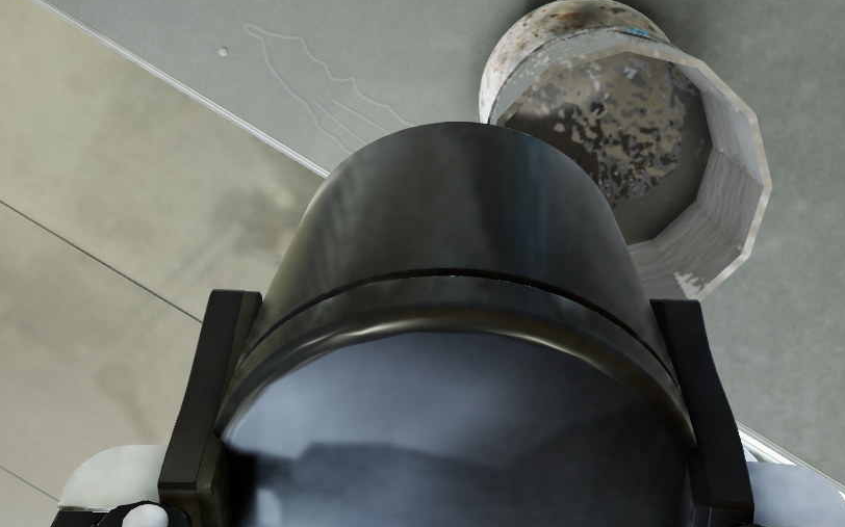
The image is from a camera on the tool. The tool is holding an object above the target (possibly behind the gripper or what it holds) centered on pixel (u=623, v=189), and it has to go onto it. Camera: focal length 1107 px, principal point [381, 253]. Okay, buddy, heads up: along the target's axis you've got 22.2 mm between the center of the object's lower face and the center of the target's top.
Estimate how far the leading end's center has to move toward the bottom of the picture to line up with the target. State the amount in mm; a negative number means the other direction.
-7

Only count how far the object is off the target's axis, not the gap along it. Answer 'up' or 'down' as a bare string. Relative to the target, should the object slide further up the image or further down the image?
up

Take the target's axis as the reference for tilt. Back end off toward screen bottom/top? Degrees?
Toward screen bottom, 21°

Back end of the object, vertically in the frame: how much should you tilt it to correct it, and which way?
21°, up

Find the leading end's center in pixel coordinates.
[457, 259]

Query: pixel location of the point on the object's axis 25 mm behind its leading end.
[456, 363]

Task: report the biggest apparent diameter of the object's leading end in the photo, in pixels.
320 px

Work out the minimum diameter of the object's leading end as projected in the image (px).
260 px

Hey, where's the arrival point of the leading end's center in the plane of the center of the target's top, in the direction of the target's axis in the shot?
[463, 228]

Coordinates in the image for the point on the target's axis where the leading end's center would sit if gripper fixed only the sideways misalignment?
[638, 217]

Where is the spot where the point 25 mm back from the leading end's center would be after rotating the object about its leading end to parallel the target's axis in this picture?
[449, 305]

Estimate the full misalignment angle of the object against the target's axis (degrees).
21 deg
